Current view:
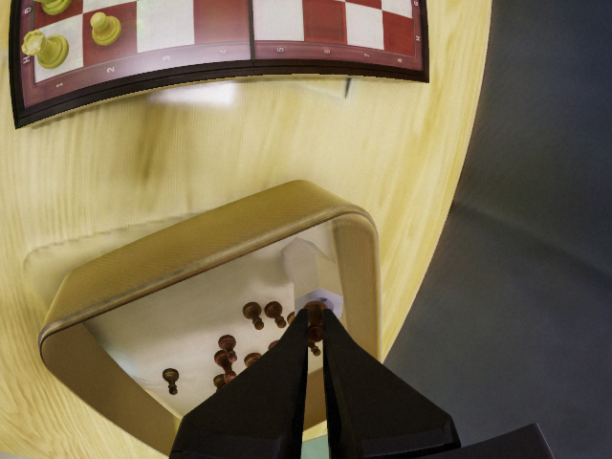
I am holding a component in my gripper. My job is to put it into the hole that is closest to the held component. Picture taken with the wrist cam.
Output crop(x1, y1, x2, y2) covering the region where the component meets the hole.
crop(210, 240, 350, 380)
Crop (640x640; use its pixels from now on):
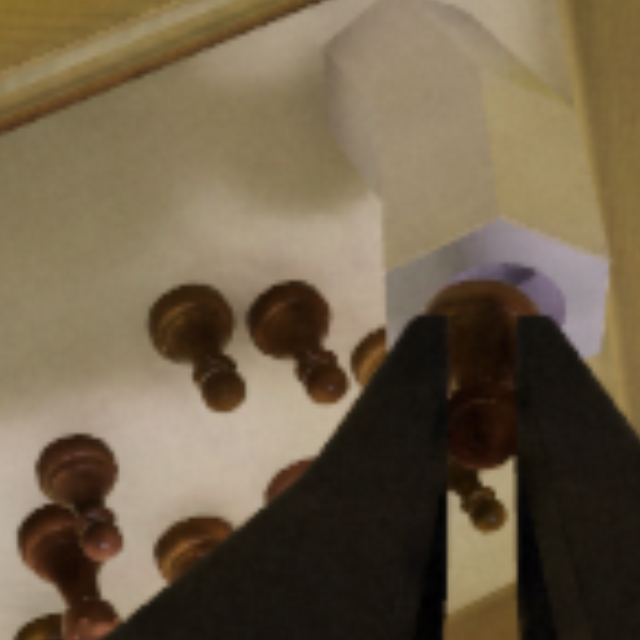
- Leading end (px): (480, 331)
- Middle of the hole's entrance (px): (496, 315)
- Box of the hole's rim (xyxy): [426, 263, 566, 362]
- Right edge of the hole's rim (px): (566, 306)
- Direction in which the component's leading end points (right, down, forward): [0.03, -0.27, 0.96]
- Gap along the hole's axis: 10.5 mm
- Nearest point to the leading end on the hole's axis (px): (504, 383)
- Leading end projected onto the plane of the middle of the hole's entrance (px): (473, 263)
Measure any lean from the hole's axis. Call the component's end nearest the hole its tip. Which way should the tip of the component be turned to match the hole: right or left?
Left
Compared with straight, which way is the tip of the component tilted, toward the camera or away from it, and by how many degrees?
Away from the camera, 12°
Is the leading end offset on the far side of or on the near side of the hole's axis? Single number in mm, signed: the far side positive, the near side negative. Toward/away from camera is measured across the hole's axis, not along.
-8.2
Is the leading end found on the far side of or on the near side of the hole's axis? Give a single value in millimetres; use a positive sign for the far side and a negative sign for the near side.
-8.2
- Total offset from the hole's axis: 8.4 mm
